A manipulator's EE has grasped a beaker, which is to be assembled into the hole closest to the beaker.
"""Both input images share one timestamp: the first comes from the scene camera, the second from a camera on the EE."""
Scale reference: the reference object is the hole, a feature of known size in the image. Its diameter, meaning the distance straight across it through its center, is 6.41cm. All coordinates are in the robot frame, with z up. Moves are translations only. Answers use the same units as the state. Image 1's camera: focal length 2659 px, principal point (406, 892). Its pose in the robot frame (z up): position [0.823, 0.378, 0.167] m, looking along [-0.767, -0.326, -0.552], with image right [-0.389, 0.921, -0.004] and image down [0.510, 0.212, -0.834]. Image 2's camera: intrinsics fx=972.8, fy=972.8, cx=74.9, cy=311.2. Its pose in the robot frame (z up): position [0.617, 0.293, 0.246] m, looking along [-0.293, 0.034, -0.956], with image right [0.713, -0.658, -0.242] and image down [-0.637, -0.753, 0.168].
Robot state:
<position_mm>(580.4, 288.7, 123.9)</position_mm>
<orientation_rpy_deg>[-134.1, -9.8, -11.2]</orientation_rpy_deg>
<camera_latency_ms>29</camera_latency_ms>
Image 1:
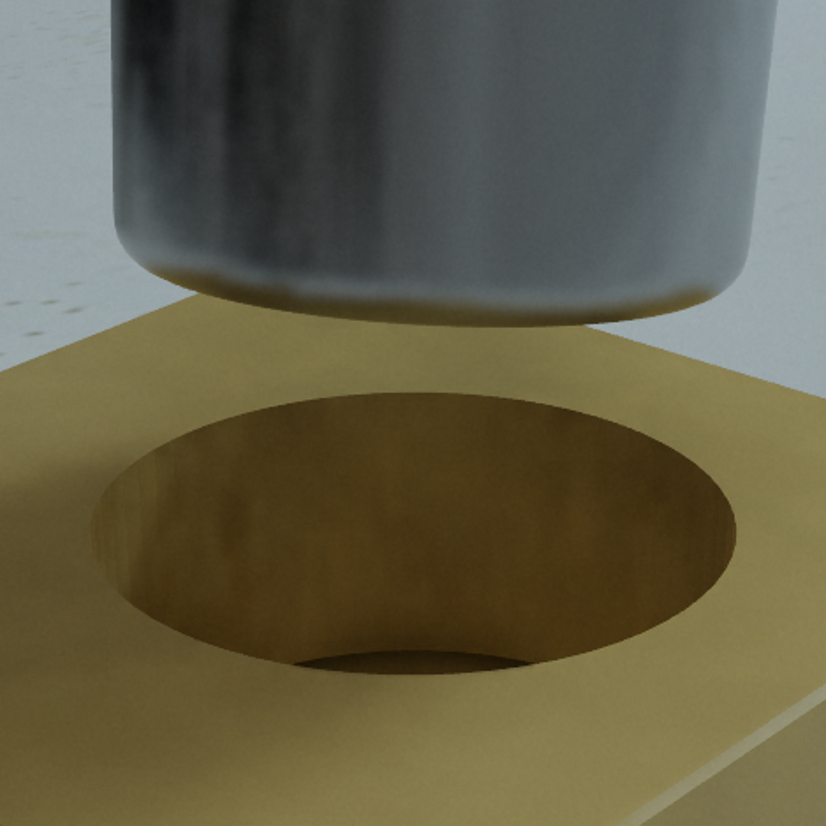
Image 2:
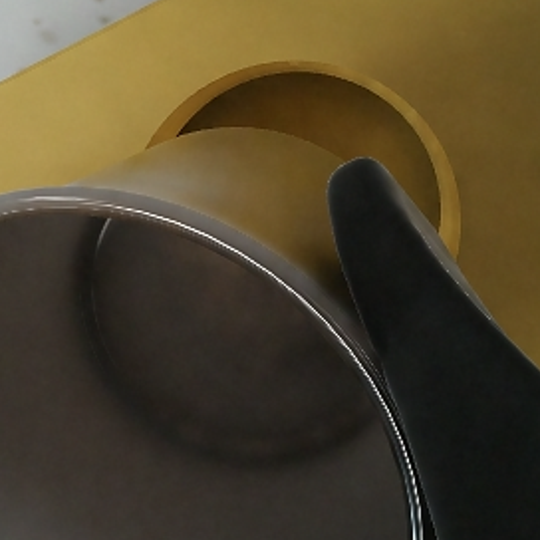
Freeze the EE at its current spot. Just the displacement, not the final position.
(0.0, 0.0, 0.0)
